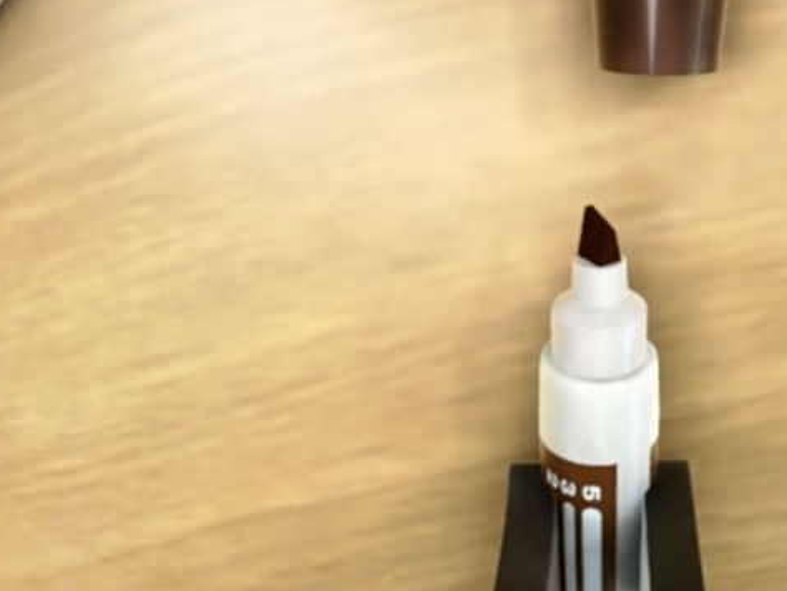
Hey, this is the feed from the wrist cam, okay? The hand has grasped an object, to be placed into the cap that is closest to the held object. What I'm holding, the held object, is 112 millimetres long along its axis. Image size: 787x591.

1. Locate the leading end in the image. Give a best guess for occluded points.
[597, 209]

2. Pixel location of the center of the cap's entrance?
[658, 68]

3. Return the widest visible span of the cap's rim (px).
111

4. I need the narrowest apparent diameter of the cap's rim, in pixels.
13

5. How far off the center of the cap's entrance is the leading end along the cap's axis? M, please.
0.0165 m

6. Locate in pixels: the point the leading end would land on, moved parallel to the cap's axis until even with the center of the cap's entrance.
[597, 77]

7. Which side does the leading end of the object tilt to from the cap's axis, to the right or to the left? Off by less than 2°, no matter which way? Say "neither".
neither

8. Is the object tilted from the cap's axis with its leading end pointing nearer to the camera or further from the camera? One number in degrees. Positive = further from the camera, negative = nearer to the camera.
-5

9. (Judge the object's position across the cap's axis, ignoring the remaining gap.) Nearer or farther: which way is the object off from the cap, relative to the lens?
Nearer

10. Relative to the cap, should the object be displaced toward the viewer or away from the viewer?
Away from the viewer
